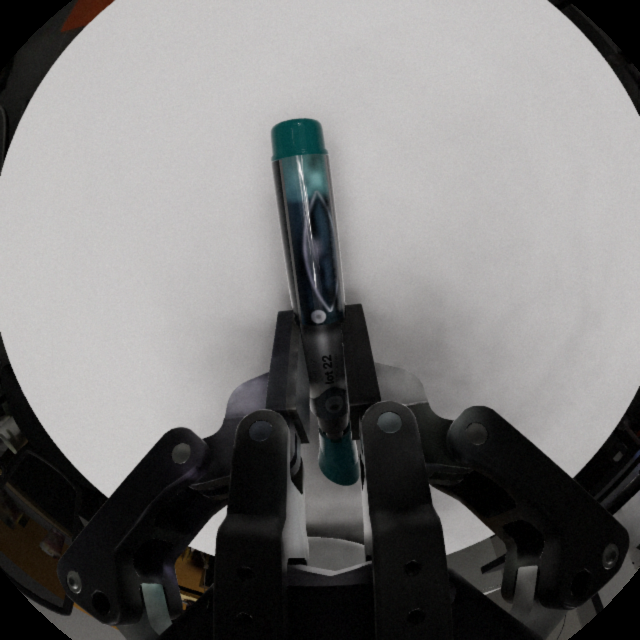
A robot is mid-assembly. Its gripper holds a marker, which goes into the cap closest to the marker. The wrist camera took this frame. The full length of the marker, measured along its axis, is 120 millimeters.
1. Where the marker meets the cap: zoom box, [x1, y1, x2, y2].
[270, 380, 390, 500]
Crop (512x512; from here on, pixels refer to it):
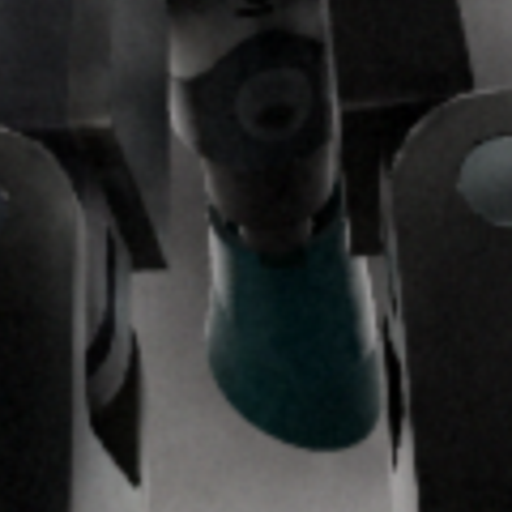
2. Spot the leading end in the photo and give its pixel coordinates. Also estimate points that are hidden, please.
(288, 260)
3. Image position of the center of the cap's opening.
(280, 201)
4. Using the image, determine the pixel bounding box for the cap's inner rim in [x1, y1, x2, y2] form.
[219, 159, 341, 246]
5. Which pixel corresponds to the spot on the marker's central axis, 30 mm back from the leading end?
(263, 55)
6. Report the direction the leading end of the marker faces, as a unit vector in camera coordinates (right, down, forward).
[0.11, 0.88, 0.46]
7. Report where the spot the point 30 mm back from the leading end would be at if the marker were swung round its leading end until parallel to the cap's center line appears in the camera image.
(253, 39)
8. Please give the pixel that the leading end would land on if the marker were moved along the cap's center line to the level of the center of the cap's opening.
(288, 265)
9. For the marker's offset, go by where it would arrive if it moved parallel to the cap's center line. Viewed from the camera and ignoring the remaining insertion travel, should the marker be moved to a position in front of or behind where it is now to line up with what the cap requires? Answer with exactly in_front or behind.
behind
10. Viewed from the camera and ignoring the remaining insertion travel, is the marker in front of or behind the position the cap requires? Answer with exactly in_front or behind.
in_front
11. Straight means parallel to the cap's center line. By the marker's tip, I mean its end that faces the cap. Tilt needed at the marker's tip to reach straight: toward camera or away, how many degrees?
Toward, 4°
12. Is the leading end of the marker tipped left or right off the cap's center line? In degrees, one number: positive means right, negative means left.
-1
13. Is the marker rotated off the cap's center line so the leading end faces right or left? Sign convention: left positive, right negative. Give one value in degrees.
+1
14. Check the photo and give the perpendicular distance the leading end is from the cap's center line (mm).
9.7 mm
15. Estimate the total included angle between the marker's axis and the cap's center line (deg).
5°
